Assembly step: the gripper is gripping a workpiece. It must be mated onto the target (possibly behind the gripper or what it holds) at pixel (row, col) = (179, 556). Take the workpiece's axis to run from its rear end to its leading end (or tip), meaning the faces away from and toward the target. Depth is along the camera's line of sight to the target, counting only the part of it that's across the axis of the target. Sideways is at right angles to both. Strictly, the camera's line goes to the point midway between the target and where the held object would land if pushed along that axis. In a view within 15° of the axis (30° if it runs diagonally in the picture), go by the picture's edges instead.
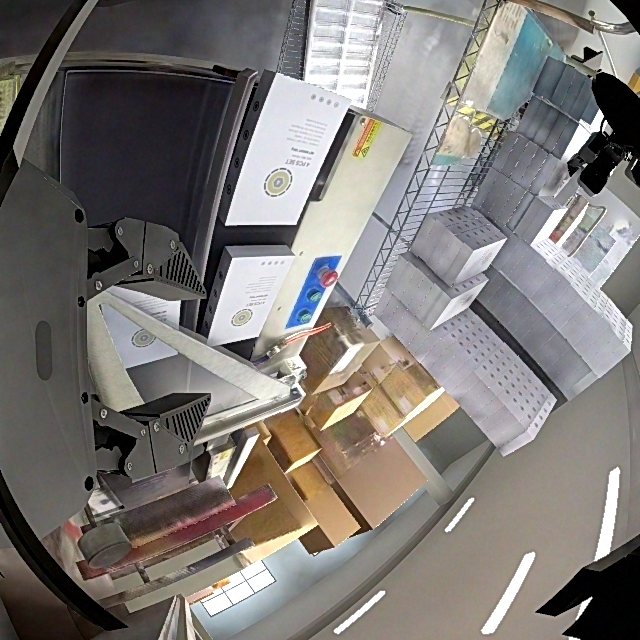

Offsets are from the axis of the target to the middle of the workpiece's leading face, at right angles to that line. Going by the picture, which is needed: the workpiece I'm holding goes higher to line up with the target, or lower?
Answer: lower
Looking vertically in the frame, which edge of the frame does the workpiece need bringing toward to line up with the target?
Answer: The bottom edge
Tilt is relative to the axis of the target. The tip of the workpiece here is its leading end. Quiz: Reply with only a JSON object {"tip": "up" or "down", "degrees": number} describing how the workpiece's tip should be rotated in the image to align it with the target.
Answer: {"tip": "down", "degrees": 7}
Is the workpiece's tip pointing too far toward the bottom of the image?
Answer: No
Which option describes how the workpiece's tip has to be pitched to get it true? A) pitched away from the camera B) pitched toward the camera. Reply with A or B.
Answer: A
